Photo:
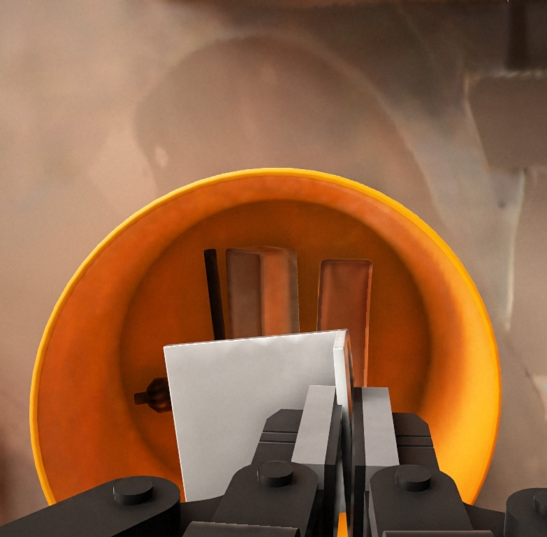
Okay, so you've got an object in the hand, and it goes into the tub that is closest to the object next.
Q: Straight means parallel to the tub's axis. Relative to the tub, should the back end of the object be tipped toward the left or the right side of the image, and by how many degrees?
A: Toward the right side, 5 degrees

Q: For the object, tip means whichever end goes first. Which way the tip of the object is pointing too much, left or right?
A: It points too much to the right.

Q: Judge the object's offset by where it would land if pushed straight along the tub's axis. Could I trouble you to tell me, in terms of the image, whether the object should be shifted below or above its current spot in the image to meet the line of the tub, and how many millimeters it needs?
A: Above, 1 mm

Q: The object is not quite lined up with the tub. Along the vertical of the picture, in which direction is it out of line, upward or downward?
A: Downward

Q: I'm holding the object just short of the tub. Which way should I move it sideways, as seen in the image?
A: Right.

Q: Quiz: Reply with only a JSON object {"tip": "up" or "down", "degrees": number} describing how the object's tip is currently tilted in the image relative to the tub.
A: {"tip": "down", "degrees": 3}

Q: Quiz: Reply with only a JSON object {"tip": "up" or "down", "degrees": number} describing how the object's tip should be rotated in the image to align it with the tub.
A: {"tip": "up", "degrees": 3}

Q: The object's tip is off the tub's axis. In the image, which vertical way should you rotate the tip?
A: Up

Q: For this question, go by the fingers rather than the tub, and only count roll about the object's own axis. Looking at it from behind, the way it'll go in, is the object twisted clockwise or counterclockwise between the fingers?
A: counterclockwise
